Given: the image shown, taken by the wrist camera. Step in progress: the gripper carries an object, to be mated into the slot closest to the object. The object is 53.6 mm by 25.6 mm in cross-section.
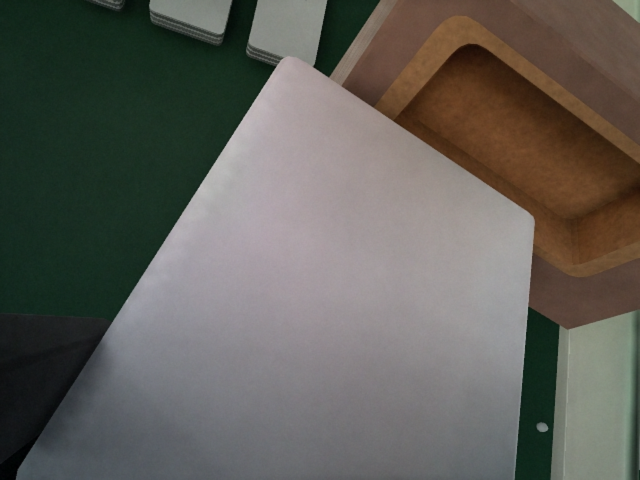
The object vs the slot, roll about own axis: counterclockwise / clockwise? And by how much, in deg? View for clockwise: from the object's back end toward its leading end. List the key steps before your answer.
Across its leading end, its midline runs from (260, 100) to (489, 245)
Matched to the slot, that would run from (260, 102) to (490, 245)
So it's rolled about 1° clockwise
Answer: Clockwise, 1 deg
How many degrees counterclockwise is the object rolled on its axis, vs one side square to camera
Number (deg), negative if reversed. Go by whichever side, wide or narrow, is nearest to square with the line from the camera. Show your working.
Across its leading end, its midline runs from (260, 100) to (489, 245)
Square to the camera, that would run from (253, 136) to (521, 222)
So it's rolled about 21° clockwise
Answer: -21
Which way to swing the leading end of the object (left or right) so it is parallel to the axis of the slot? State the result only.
Left
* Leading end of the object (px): (383, 178)
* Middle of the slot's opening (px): (530, 175)
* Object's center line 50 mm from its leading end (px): (289, 453)
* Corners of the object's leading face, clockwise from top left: (286, 47), (542, 220), (447, 265), (241, 141)
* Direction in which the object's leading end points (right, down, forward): [0.32, -0.80, 0.51]
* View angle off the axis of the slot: 42 deg
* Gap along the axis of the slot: 8.2 mm
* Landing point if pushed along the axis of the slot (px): (391, 151)
